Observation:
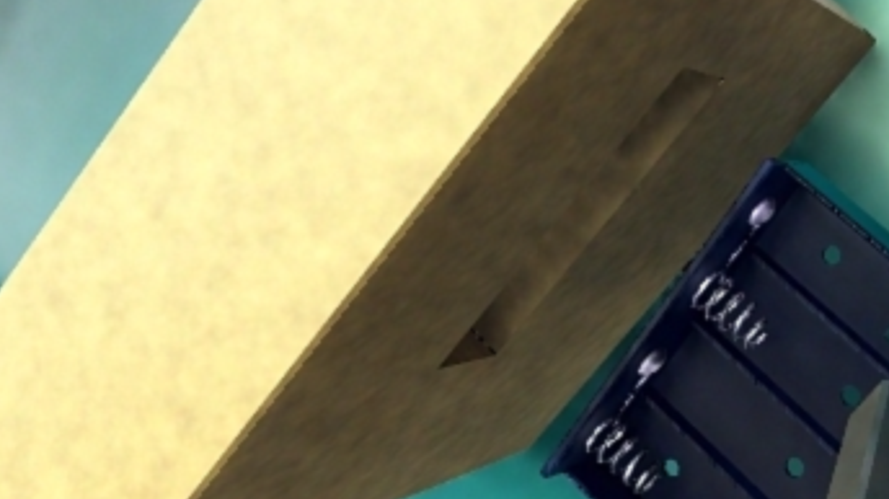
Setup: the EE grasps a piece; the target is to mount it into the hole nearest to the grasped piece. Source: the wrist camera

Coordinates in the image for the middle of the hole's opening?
[582, 222]

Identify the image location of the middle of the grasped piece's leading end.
[670, 313]

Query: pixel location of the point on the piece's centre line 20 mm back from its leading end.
[761, 398]

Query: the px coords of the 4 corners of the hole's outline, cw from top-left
[683, 66], [724, 79], [495, 355], [436, 369]

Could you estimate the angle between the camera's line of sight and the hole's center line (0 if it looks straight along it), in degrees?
70

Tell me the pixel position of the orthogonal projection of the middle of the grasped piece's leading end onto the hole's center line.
[671, 313]

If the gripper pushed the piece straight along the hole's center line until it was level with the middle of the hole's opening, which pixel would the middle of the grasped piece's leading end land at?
[580, 223]

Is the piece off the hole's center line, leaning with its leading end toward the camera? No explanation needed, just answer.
no

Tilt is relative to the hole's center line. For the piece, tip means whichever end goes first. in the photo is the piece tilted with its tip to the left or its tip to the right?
left

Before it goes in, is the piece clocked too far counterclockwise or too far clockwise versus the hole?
counterclockwise

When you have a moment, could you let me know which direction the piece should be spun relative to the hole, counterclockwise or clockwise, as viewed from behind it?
Clockwise
